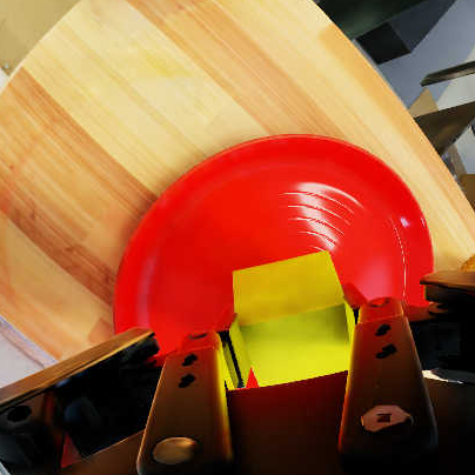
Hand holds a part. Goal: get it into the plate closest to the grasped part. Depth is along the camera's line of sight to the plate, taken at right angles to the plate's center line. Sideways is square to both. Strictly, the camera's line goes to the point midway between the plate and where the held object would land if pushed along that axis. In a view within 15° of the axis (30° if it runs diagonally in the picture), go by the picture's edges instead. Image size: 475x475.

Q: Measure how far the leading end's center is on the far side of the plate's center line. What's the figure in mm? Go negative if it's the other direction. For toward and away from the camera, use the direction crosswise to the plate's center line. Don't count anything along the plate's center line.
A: -23.4
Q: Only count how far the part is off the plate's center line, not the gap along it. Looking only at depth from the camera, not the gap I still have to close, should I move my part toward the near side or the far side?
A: Toward the far side.
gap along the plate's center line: 13.5 mm
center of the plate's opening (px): (303,321)
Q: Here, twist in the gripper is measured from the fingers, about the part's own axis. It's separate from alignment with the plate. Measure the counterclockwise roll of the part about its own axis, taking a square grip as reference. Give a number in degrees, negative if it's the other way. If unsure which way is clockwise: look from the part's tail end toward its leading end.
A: 0
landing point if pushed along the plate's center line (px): (279,288)
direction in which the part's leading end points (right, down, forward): [-0.09, -0.27, 0.96]
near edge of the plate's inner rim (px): (181,182)
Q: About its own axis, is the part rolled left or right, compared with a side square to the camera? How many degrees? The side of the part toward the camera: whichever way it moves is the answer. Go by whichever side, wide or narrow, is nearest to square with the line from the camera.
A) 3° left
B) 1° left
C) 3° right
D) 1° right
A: A
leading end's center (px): (289,299)
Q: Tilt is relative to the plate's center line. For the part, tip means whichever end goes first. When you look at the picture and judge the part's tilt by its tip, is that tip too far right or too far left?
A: The tip is too far right.
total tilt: 18°
